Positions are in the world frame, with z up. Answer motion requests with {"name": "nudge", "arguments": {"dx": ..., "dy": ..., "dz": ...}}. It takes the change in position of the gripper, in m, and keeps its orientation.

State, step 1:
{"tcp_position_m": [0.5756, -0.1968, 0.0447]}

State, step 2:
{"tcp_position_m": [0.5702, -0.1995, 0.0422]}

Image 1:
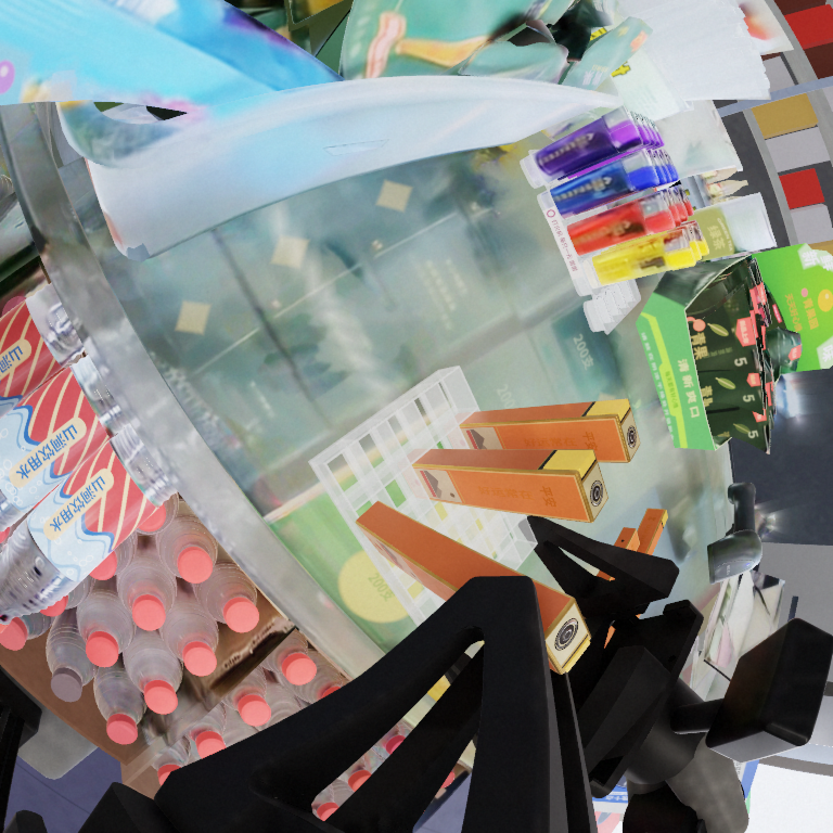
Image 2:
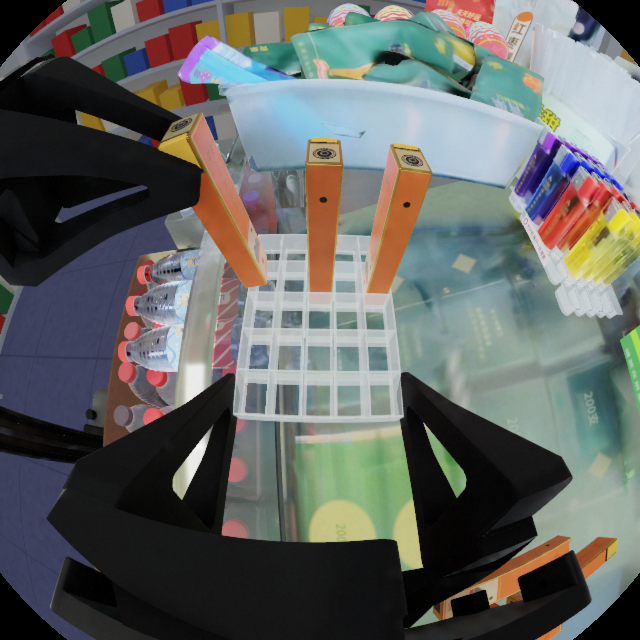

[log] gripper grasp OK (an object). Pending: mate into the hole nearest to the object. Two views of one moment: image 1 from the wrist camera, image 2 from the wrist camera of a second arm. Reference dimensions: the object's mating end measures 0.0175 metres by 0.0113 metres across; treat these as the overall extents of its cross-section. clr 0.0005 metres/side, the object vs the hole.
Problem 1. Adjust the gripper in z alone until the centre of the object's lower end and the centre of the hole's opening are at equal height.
{"name": "nudge", "arguments": {"dx": 0.0000, "dy": 0.0000, "dz": -0.0030}}
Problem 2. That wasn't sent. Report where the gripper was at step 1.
[0.5756, -0.1968, 0.0447]
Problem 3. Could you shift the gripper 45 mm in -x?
{"name": "nudge", "arguments": {"dx": -0.0450, "dy": 0.0000, "dz": 0.0000}}
